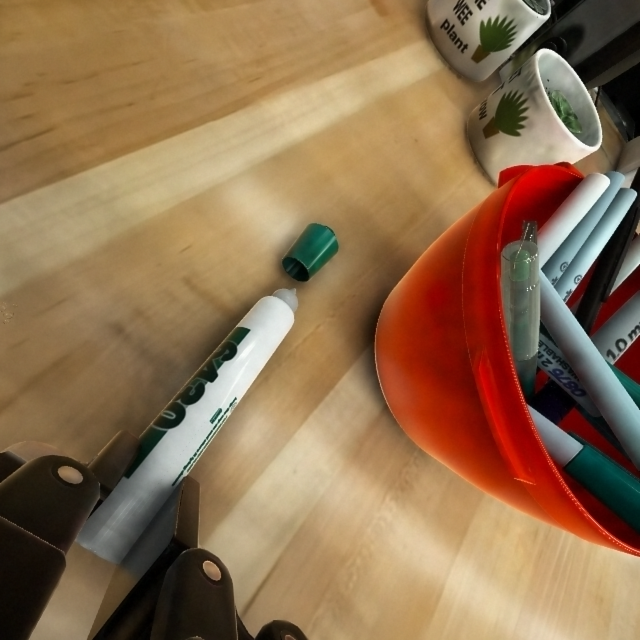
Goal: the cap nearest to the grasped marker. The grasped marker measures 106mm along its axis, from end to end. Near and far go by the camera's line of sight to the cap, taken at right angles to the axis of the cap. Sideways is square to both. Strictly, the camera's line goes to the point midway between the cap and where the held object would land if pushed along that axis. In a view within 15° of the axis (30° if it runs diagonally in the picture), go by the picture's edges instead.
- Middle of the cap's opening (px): (295, 269)
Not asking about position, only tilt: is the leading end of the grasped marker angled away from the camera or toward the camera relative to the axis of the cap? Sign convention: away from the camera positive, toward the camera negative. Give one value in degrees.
+10.2
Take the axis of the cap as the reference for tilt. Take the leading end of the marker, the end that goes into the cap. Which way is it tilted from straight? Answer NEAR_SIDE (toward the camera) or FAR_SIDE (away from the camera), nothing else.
FAR_SIDE
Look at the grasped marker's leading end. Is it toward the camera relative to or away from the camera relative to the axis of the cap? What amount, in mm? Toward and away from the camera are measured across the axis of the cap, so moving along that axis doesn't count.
Away, 3.5 mm
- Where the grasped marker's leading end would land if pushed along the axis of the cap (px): (301, 280)
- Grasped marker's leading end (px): (294, 289)
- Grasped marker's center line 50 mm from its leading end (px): (227, 374)
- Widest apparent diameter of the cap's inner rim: 32 px
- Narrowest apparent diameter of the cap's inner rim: 17 px
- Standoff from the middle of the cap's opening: 5.9 mm
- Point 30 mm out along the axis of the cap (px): (254, 317)
